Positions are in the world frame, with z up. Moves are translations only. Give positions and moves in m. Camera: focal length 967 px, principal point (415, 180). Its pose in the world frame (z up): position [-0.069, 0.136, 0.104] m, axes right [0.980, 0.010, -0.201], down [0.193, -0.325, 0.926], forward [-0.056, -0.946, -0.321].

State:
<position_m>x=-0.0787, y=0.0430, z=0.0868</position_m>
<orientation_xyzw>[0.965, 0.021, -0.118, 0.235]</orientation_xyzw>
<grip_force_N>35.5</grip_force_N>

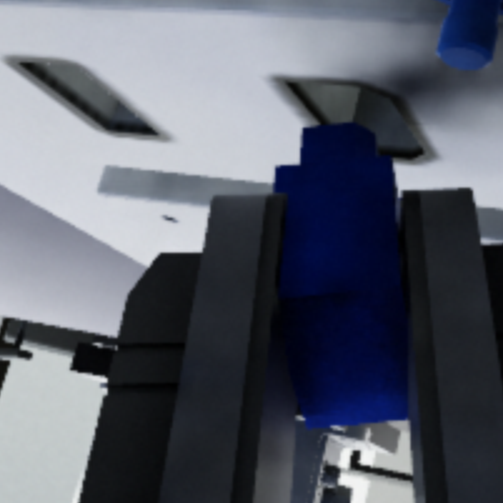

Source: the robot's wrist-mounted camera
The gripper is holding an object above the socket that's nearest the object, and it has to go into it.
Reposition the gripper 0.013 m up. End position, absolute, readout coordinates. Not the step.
x=-0.0787, y=0.0430, z=0.0998
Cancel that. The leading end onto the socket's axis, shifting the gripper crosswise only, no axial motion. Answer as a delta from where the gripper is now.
x=0.0001, y=0.0000, z=0.0000
